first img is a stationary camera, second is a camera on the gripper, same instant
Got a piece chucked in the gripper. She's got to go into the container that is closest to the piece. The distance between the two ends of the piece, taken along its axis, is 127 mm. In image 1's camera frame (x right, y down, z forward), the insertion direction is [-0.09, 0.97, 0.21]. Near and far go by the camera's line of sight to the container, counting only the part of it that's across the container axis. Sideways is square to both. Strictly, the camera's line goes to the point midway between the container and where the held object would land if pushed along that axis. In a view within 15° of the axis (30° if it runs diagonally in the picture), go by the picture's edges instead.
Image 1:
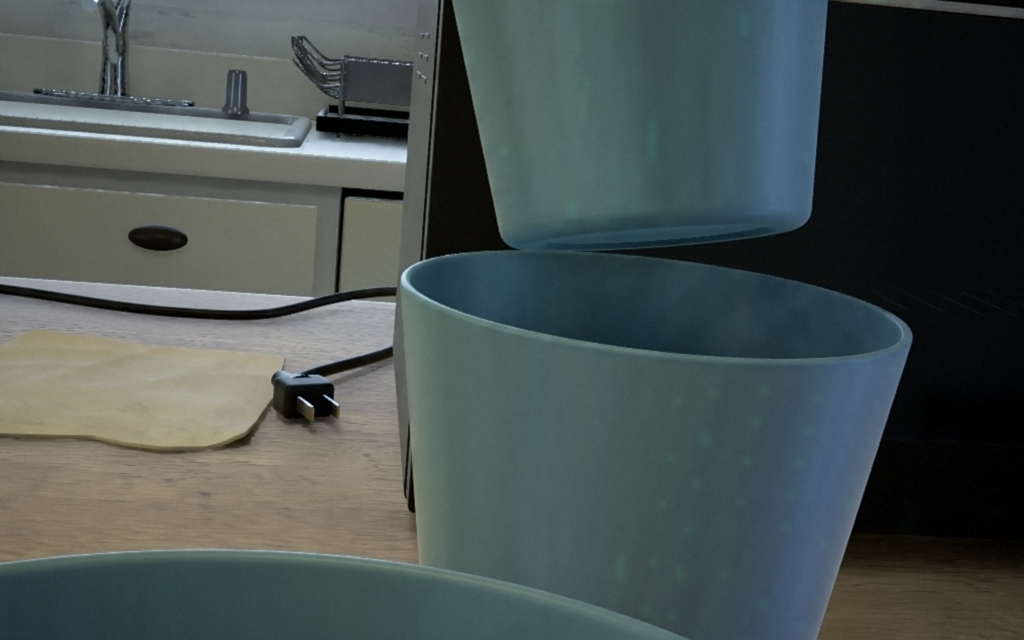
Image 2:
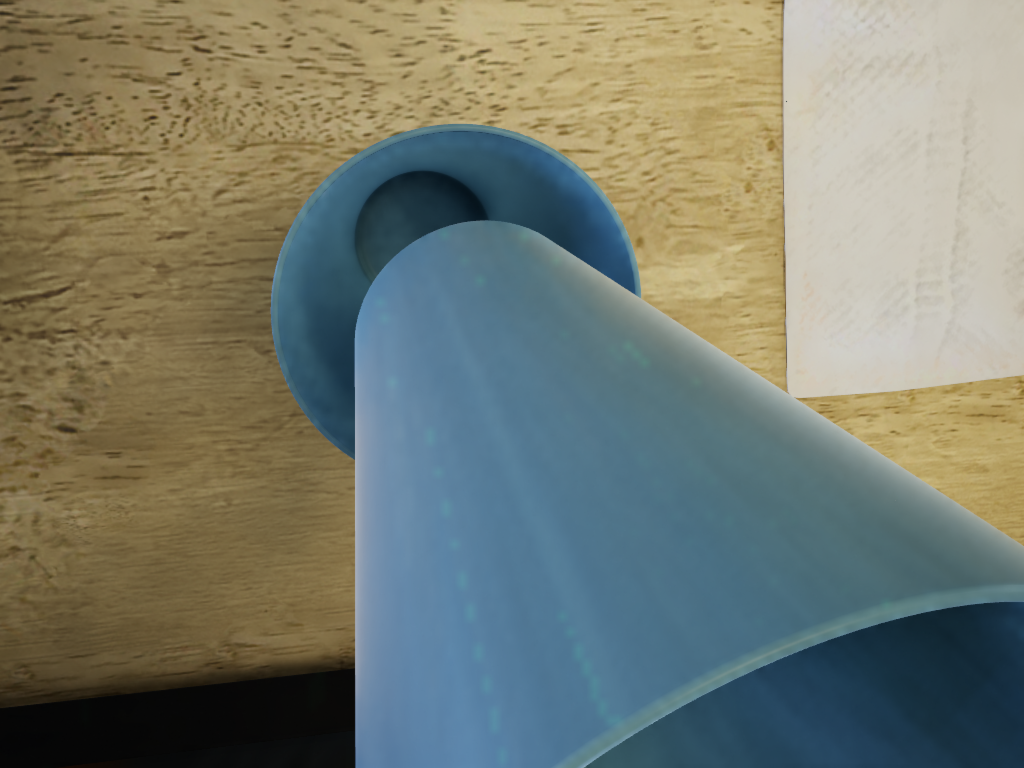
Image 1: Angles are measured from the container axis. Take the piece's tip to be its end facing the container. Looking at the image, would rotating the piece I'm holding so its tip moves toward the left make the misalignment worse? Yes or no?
No

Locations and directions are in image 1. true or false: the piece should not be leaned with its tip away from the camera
false

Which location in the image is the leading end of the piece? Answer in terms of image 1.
[654, 238]

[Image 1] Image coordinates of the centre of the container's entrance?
[652, 296]

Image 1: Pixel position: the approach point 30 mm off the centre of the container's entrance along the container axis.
[672, 123]

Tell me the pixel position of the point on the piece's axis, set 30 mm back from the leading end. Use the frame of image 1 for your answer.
[643, 65]

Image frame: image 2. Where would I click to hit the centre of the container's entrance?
[463, 318]

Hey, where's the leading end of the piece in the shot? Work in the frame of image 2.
[472, 328]

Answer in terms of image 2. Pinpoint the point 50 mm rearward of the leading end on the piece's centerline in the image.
[544, 460]

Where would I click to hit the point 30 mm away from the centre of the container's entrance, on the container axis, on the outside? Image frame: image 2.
[481, 353]

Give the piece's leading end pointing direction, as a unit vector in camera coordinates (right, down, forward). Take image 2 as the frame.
[-0.29, -0.52, 0.80]

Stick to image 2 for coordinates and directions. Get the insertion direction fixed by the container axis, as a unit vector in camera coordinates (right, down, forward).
[-0.18, -0.31, 0.93]

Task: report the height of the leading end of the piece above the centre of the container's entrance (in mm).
10.1 mm

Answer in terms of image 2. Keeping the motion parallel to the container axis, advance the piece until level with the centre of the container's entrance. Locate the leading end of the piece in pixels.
[466, 318]

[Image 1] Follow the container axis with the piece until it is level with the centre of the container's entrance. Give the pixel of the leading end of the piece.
[647, 295]
